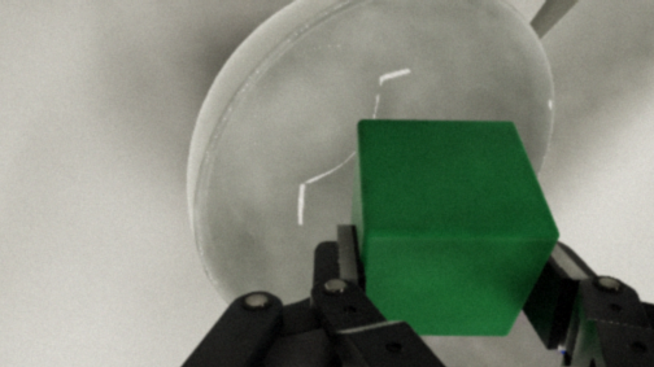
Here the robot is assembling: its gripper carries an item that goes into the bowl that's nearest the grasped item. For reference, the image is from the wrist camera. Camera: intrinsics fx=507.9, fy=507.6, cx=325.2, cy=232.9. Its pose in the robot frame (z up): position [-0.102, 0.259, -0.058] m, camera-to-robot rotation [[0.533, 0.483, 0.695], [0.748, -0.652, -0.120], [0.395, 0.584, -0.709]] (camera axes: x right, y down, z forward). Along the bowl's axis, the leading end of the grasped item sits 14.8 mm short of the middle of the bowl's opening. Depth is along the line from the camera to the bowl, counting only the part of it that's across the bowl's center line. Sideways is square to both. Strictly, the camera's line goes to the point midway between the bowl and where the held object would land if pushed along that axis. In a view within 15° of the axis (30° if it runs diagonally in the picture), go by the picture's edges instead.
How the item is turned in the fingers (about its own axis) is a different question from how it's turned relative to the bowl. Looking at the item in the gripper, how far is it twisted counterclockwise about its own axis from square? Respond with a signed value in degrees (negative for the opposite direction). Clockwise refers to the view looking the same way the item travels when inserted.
-1
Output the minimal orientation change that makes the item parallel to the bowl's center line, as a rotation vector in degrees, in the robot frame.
[-24, 7, 0]
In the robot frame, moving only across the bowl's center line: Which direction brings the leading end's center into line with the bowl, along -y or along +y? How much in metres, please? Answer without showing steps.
-y, 0.012 m
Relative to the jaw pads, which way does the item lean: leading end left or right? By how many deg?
Right, 1°
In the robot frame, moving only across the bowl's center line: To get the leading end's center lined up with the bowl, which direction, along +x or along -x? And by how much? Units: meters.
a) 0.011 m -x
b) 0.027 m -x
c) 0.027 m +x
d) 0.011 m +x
d
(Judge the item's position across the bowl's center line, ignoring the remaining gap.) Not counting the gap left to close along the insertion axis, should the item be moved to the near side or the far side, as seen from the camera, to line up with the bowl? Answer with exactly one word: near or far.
far
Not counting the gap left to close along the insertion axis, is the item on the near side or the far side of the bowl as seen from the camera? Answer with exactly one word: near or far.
near
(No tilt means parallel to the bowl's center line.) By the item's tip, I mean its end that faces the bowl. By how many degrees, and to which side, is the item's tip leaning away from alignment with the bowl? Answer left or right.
23 degrees, right
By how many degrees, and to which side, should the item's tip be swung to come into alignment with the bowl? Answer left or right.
23 degrees, left
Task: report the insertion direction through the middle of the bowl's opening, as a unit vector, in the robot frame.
[0.00, 0.00, -1.00]
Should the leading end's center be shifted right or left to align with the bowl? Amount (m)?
Left, 0.013 m
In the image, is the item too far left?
No
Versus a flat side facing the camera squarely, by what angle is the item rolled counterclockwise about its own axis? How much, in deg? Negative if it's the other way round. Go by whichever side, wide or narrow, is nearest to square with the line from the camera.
-16
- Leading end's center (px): (424, 176)
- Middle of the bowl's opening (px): (391, 194)
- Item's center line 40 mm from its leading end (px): (440, 266)
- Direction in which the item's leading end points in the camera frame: [0.01, -0.74, 0.67]
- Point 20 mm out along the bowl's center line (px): (418, 223)
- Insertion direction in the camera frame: [-0.40, -0.58, 0.71]
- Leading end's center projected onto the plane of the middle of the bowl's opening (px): (403, 156)
